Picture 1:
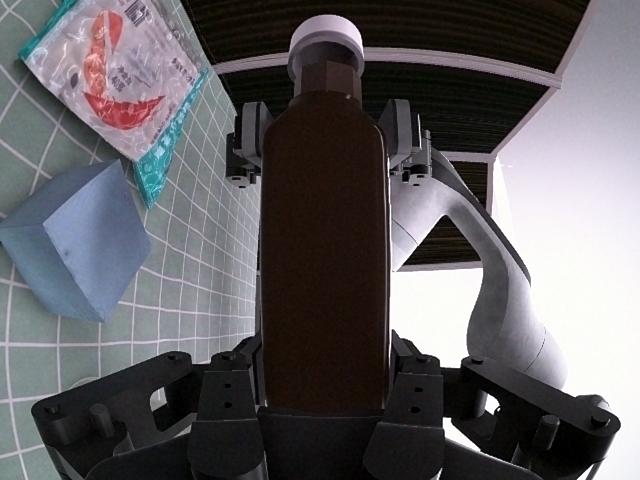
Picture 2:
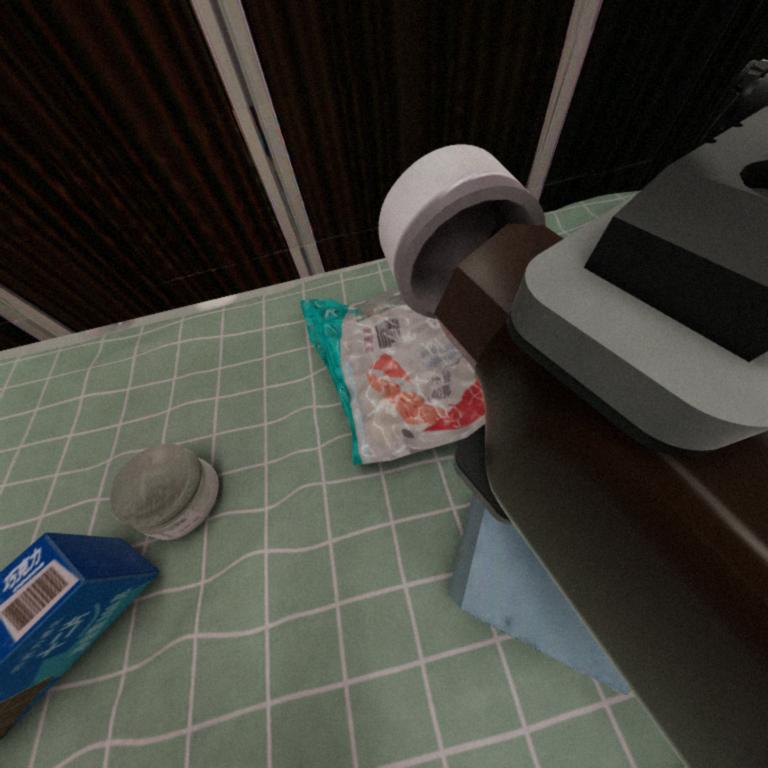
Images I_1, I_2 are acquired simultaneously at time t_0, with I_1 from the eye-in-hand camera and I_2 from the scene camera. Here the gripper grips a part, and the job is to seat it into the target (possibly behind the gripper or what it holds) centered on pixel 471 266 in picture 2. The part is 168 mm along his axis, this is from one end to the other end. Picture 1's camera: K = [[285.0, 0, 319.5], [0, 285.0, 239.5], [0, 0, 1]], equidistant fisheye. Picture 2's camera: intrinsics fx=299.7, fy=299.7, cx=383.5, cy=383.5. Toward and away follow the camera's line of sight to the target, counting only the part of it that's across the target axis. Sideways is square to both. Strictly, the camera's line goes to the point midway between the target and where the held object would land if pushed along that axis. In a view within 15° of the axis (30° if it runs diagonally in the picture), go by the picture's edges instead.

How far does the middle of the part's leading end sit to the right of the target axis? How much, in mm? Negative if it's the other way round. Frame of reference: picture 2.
0.9
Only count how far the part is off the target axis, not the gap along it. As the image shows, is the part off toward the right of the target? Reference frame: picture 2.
Yes
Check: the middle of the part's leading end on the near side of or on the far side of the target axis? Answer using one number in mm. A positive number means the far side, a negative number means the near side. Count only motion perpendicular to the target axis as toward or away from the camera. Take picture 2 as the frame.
-0.4
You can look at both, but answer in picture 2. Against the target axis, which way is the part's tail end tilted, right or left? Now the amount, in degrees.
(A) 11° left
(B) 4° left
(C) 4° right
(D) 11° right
D
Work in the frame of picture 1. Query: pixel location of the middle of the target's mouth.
[325, 66]
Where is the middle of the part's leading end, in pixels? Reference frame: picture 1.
[327, 79]
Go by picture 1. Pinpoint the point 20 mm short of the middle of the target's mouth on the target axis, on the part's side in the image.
[326, 95]
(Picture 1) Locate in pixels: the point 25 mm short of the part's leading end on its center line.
[327, 126]
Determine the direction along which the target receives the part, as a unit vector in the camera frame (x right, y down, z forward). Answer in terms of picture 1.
[0.00, -0.97, 0.25]
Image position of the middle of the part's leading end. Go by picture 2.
[489, 286]
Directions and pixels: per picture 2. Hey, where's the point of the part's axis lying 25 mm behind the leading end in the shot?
[572, 362]
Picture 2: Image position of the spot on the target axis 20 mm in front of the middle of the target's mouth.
[509, 323]
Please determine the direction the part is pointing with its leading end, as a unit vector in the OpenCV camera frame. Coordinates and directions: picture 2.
[-0.48, -0.74, 0.47]
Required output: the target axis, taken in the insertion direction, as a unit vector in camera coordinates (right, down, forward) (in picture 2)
[-0.25, -0.82, 0.51]
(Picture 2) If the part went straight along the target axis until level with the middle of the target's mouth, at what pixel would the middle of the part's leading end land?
[474, 263]
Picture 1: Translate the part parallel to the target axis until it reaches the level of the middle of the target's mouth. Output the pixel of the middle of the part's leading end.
[327, 67]
